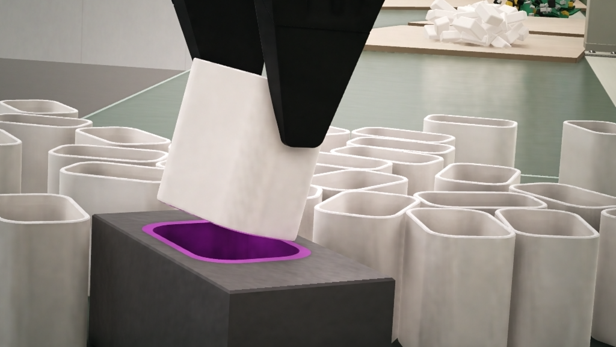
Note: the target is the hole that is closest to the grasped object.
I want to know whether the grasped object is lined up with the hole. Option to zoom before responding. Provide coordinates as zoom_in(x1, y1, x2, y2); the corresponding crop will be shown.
zoom_in(60, 27, 380, 347)
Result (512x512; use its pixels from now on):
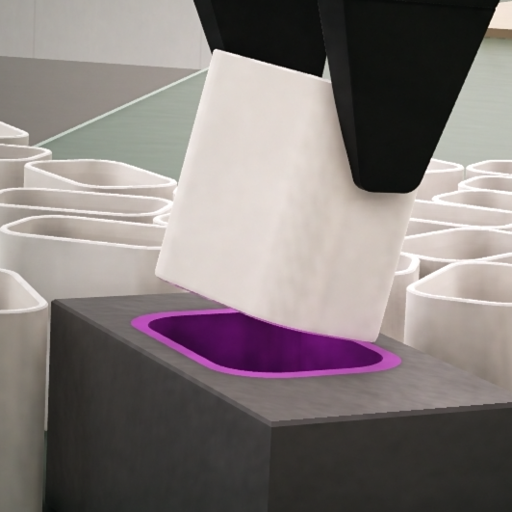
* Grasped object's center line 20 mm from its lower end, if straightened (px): [268, 197]
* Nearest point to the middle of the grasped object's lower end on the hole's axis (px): [264, 309]
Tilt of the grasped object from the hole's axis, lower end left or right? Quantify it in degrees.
Left, 12 degrees
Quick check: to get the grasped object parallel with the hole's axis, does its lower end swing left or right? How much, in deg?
Right, 12 degrees
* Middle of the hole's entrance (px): [263, 340]
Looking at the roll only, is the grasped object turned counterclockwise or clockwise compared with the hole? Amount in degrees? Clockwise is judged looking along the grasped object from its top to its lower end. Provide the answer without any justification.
Counterclockwise, 12 degrees
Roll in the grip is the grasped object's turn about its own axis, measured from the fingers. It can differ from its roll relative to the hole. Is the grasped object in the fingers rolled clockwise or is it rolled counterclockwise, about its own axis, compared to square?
Counterclockwise
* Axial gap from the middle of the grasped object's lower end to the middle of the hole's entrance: 5.7 mm
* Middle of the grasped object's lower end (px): [263, 309]
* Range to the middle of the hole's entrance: 42.1 cm
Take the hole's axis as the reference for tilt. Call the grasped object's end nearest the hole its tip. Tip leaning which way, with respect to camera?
Toward the camera.
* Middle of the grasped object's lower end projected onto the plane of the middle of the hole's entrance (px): [262, 340]
